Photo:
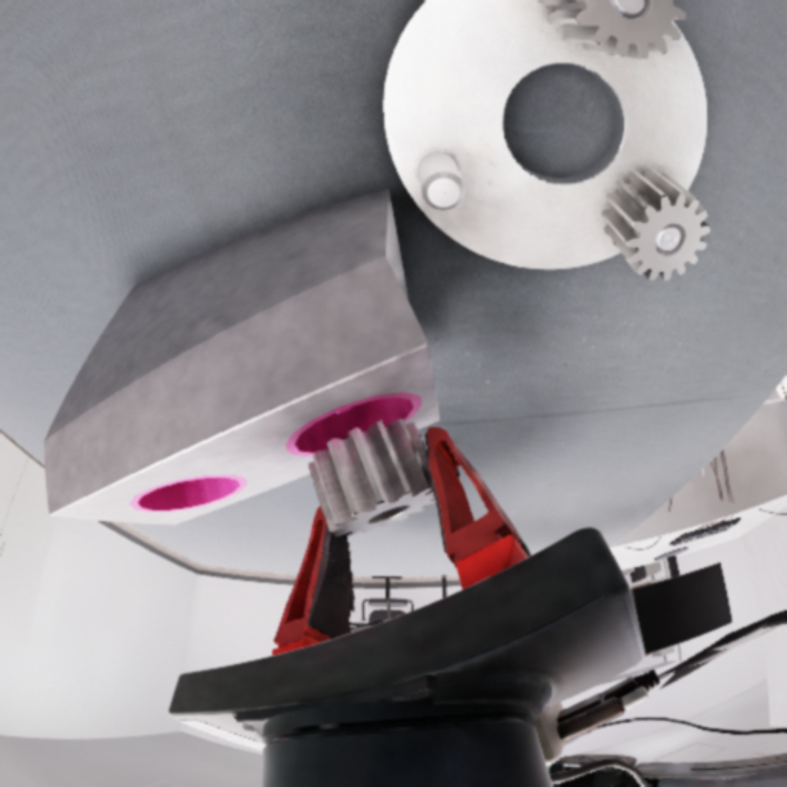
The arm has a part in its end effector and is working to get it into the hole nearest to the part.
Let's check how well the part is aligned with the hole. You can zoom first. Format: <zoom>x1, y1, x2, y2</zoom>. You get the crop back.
<zoom>230, 310, 460, 540</zoom>
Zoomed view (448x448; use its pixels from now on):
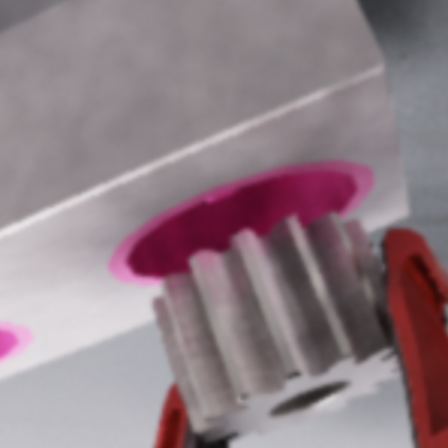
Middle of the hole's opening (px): (244, 229)
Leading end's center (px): (261, 273)
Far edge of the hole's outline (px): (254, 258)
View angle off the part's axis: 69°
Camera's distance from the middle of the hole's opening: 14.0 cm

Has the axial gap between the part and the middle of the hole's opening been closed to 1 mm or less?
No
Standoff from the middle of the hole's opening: 8.1 mm
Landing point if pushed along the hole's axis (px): (246, 233)
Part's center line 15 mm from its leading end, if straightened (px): (289, 347)

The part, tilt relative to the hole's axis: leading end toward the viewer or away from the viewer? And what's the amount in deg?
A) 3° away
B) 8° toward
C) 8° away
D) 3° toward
C

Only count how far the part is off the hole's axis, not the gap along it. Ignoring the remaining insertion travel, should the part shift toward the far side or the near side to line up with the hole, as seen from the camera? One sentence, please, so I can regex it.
It should shift toward the near side.

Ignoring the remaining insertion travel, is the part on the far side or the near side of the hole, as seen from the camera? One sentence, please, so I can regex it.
It is on the far side.
